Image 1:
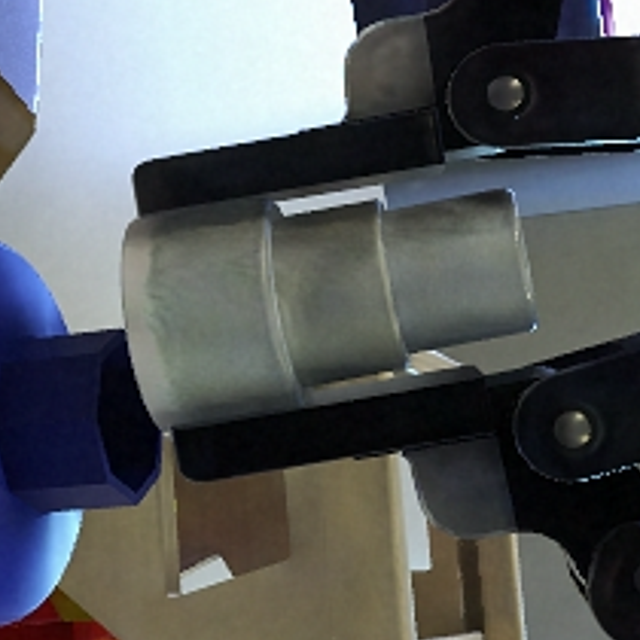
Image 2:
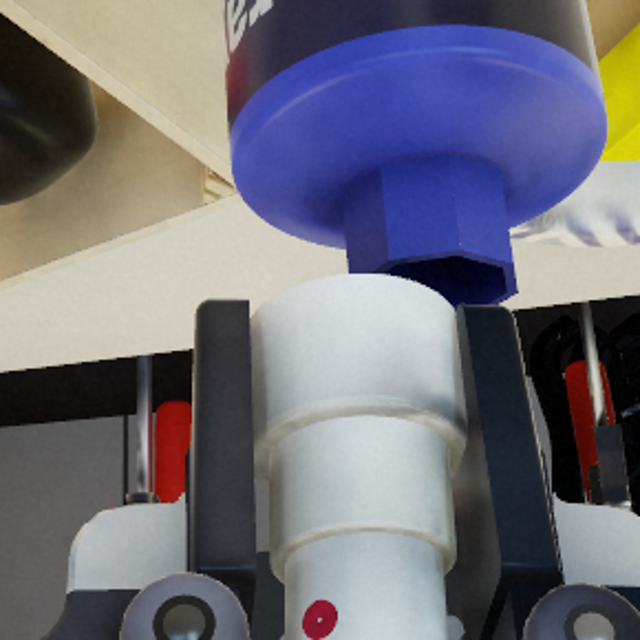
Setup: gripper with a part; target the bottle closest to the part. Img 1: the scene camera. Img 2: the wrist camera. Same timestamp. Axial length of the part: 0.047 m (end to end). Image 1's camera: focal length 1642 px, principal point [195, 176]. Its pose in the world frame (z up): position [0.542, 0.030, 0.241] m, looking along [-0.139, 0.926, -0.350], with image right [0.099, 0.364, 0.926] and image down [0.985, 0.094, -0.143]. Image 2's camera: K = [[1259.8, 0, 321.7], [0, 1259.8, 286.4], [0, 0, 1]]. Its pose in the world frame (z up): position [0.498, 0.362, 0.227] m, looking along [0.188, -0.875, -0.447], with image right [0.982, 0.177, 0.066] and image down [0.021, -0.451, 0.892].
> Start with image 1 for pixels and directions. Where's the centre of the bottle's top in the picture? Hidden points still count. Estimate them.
[130, 416]
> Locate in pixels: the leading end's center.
[152, 326]
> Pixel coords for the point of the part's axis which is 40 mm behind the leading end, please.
[469, 273]
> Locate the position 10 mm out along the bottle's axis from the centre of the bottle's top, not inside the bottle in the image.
[203, 409]
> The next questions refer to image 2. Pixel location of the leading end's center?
[351, 335]
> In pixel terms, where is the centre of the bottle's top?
[435, 291]
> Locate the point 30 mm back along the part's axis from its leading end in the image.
[365, 558]
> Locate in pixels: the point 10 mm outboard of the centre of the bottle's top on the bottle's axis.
[444, 363]
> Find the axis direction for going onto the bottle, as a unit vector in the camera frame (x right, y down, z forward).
[-0.07, -0.89, 0.45]
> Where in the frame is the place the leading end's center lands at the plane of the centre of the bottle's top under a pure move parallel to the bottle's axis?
[348, 298]
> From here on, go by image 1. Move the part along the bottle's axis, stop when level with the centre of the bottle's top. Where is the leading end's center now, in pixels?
[114, 331]
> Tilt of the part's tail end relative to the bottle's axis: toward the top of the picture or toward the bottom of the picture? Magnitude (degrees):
up, 3 deg
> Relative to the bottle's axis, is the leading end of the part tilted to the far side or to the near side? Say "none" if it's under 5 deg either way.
near side
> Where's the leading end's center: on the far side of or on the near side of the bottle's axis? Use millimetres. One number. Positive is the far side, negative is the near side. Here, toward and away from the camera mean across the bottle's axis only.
-2
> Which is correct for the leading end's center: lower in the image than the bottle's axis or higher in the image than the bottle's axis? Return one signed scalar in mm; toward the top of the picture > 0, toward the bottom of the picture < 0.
11
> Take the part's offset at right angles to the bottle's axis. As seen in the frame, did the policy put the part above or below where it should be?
Above
